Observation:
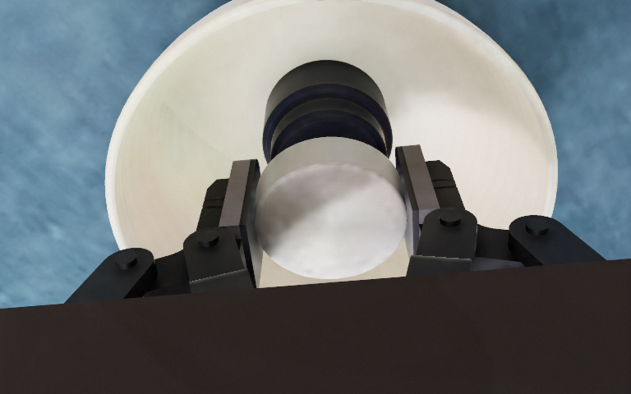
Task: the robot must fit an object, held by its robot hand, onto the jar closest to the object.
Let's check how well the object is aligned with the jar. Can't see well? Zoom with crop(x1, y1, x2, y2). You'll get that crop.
crop(190, 60, 430, 300)
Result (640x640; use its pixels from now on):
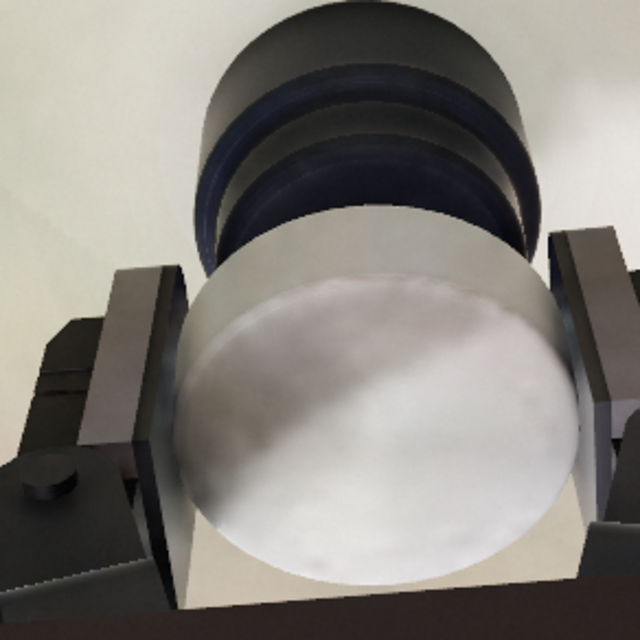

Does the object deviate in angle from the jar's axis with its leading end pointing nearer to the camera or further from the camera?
nearer

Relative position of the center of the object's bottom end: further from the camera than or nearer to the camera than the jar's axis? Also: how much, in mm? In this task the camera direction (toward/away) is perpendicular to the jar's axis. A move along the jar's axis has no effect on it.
0 mm

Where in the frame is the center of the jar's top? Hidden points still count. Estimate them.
[372, 283]

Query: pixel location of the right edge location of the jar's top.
[528, 271]

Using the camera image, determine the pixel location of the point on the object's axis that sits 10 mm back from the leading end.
[376, 427]

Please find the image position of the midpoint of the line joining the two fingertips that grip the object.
[372, 348]

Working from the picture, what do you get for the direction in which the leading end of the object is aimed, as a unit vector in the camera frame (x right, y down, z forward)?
[-0.02, -0.63, 0.78]

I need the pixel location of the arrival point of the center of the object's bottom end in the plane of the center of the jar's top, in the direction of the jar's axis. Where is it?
[366, 285]
